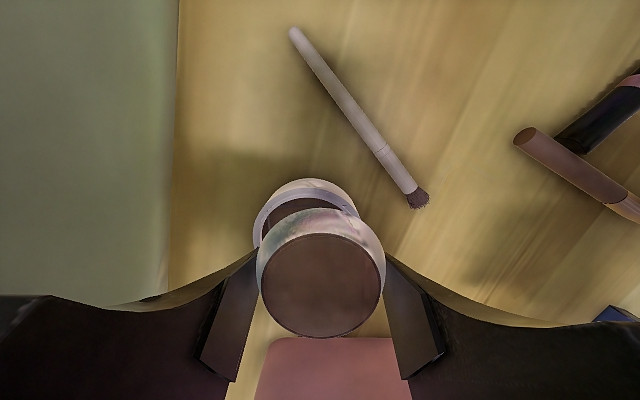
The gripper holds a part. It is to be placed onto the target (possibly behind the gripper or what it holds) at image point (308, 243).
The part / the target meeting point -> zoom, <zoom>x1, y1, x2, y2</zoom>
<zoom>230, 150, 480, 400</zoom>
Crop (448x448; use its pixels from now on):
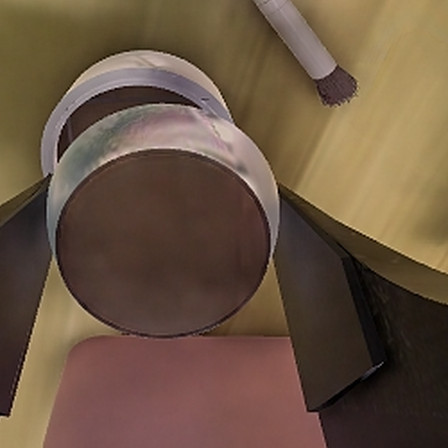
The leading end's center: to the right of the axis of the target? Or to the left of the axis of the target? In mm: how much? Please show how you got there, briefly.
Leading end at (162,215), target at (140,167)
Gap along the axis ≈ 20.3 mm
Pushed straight on, it lands at (163,180)
Its miss has a component of 23.2 px right
Scale that way ≈ 2.68 px/mm
Offset = 23.2 / 2.68 = 8.7 mm
Answer: 8.7 mm right
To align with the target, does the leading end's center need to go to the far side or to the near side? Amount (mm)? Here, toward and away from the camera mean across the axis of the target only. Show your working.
Leading end at (162,215), target at (140,167)
Gap along the axis ≈ 20.3 mm
Pushed straight on, it lands at (163,180)
Its miss has a component of 11.0 px to the far side
Scale that way ≈ 2.31 px/mm
Offset = 11.0 / 2.31 = 4.8 mm
Answer: 4.8 mm to the near side
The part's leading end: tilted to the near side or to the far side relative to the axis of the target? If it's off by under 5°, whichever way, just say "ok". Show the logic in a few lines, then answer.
If it were straight, the part would be seen about 39° from end-on
It's seen about 32° from end-on
Its back end leans 39 - 32 = 7° to the near side, so its leading end points to the far side
Answer: Far side
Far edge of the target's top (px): (136,241)
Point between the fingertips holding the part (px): (163,177)
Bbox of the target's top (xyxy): [48, 80, 232, 241]
